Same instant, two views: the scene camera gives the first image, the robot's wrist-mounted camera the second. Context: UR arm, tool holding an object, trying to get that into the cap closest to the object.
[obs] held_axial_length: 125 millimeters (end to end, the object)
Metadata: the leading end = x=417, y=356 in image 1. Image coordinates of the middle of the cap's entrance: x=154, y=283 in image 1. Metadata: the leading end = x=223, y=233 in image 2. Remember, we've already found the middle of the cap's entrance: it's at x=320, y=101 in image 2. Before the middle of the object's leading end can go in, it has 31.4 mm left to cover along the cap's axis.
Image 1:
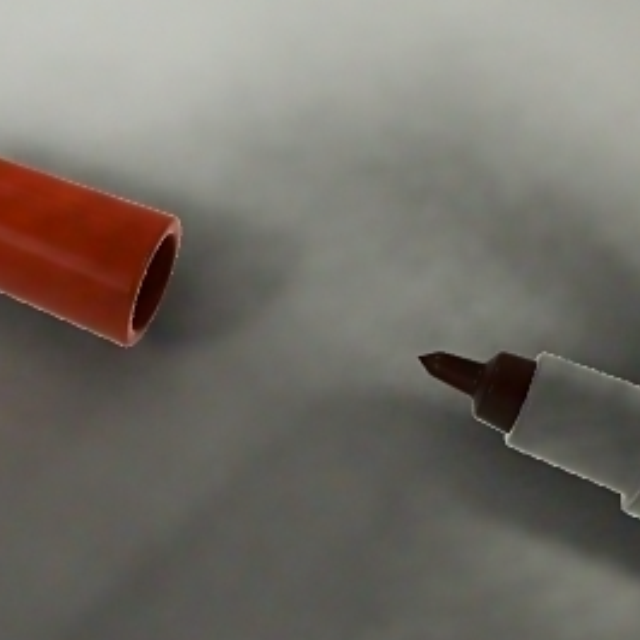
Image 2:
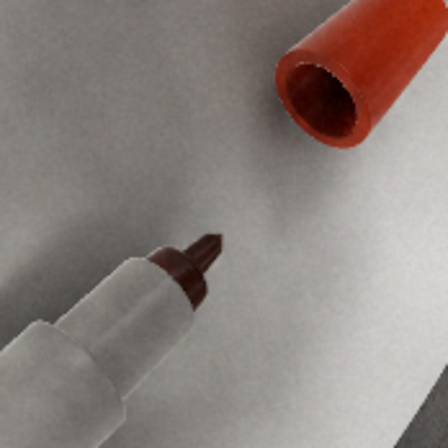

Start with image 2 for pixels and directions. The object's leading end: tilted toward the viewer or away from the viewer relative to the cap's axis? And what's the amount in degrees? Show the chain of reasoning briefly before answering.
If it were straight, the object would be seen about 59° from end-on
It's seen about 59° from end-on
Its back end leans 59 - 59 = 0°
Answer: 0°

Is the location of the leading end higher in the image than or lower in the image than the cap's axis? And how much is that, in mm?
3.1 mm lower

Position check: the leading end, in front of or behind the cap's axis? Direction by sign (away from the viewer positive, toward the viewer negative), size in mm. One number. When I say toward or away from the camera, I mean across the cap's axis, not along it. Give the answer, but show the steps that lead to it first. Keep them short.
Image 2: leading end at x=223, y=233, cap at x=320, y=101
Image 1: leading end at x=417, y=356, cap at x=154, y=283
Let g be the gap along the axis, d the offset away from image 2's camera, and s the offset downward in image 2
s ≈ 3.1 mm
In image 2 it looks 20.5 mm out along the axis: 0.72 g + 0.69 d - 0.01 s = 20.5
In image 1 it looks 30.0 mm out along the axis: 0.98 g + 0.21 d - 0.02 s = 30.0
Solving: g = 31.3 mm, d = -2.9 mm
Answer: -2.9

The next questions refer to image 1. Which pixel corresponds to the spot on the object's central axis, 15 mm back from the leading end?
x=548, y=407

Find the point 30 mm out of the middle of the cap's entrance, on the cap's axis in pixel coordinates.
x=396, y=376

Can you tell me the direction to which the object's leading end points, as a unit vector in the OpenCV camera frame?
[-0.92, -0.36, 0.16]

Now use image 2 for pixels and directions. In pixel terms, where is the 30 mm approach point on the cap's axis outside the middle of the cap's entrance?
x=203, y=216

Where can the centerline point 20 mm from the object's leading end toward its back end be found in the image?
x=116, y=335

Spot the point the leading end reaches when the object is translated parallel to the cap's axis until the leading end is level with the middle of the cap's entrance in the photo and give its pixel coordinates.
x=345, y=108

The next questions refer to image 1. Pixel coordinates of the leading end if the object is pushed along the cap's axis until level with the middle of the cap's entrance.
x=158, y=257

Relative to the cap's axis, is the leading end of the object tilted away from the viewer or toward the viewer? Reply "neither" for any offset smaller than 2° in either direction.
neither
